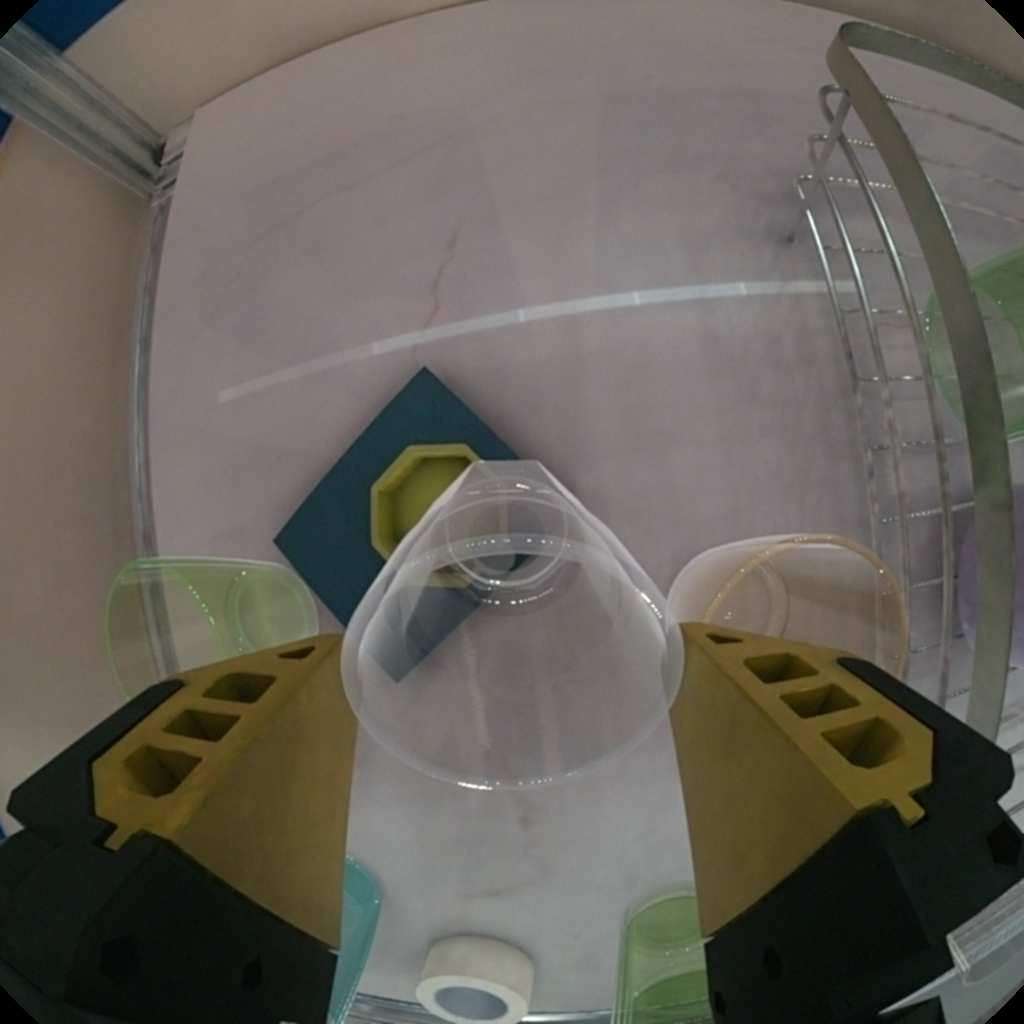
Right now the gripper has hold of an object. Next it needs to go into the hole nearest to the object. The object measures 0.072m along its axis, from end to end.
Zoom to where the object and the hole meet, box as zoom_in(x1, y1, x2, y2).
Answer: zoom_in(260, 340, 790, 870)
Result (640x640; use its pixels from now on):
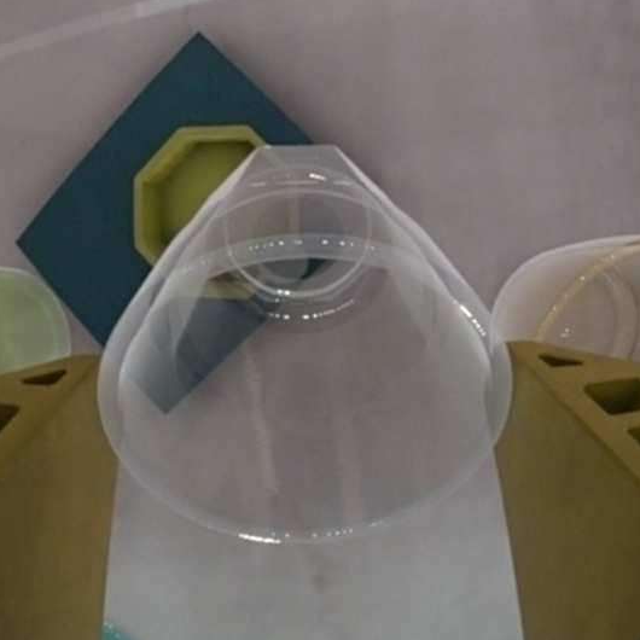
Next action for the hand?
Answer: Swing the object's back end 8.5 degrees left and 22.4 degrees up in the image, pivoting on its leading end. Shift the object 30.9 mm left and 3.3 mm up in the image. Then slide it straight in.
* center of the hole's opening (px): (213, 212)
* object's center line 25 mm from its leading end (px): (299, 275)
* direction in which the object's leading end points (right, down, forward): [-0.03, -0.39, 0.92]
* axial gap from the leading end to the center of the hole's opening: 28.5 mm
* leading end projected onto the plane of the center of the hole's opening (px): (310, 223)
